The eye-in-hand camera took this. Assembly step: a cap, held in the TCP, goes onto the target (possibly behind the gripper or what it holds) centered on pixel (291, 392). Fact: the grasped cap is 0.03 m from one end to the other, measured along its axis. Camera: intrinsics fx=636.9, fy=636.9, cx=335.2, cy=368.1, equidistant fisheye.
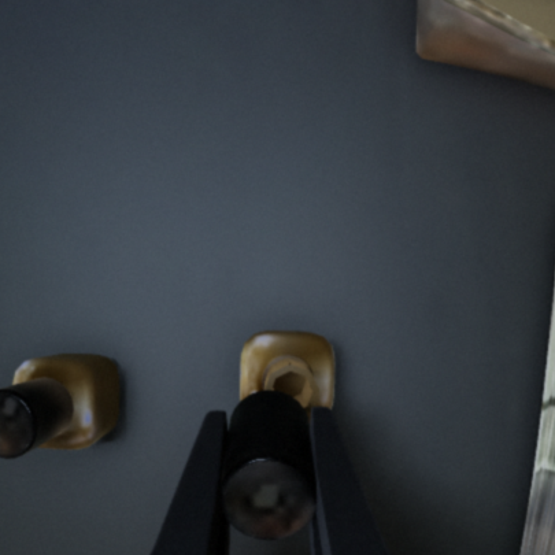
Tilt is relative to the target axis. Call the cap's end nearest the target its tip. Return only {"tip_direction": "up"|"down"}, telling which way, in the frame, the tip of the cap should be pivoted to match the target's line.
{"tip_direction": "down"}
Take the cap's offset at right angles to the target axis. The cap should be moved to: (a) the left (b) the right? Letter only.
b
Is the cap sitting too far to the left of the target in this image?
Yes
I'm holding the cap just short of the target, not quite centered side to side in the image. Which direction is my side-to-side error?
Leftward.
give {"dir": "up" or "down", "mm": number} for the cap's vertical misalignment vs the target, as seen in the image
{"dir": "down", "mm": 5.5}
